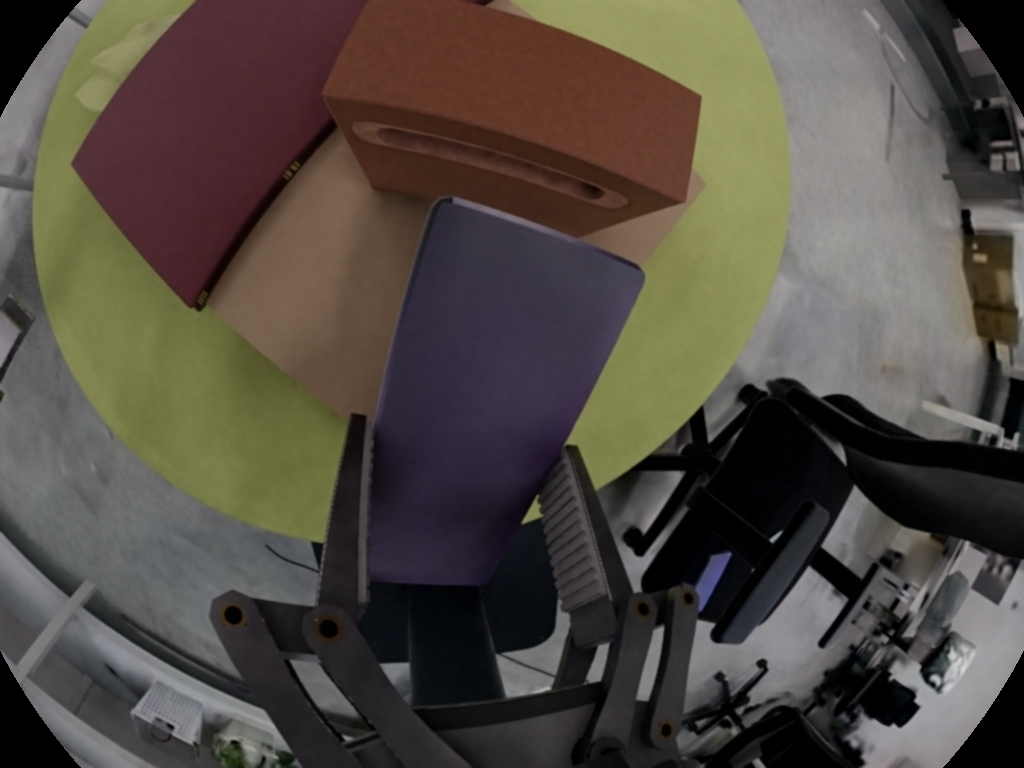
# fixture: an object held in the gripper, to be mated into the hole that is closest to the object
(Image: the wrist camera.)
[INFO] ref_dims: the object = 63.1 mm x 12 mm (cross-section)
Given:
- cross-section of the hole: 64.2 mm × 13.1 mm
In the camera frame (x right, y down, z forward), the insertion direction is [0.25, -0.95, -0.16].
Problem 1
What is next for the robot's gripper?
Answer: Tilt the object's tail end 5.5° right and 16.3° toward the camera, pivoting on its leading end. Roll it 8.4° counterclockwise, as seen from its tail end. Shift the object 20.1 mm left and 1.1 mm away from the camera. Then push it straight in.
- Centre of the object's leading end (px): (553,229)
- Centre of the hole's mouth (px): (492,161)
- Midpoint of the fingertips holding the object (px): (462,443)
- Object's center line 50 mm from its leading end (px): (490,389)
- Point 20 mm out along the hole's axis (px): (473,228)
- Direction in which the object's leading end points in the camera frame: [0.34, -0.84, -0.42]
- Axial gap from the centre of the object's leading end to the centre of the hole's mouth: 15.0 mm
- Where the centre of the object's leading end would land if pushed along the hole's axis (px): (566,178)
